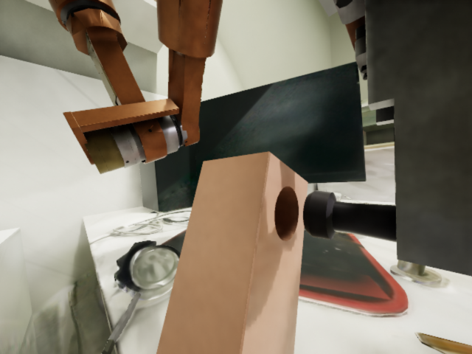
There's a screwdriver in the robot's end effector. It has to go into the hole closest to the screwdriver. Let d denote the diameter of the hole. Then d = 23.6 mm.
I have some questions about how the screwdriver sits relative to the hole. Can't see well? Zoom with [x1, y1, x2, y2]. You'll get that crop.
[260, 100, 440, 280]
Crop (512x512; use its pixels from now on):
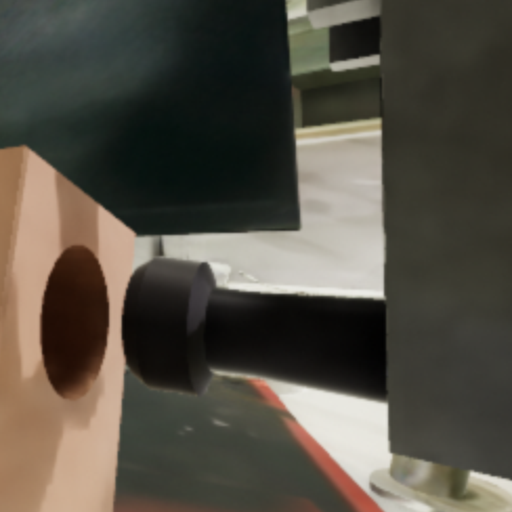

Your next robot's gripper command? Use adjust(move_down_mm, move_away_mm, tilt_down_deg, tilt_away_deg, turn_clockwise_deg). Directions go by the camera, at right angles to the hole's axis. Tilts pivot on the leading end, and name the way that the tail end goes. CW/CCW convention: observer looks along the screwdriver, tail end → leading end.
adjust(1.2, -2.1, -1, -1, 0)
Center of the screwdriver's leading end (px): [141, 319]
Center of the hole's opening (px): [78, 321]
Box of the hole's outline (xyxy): [40, 244, 109, 401]
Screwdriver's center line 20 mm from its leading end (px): [314, 341]
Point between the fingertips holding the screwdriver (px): [494, 406]
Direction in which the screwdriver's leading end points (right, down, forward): [-0.75, 0.01, 0.66]
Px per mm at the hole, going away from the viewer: 2.9
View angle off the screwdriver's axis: 72°
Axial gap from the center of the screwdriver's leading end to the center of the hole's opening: 9 mm
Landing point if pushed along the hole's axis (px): [85, 313]
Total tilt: 2°
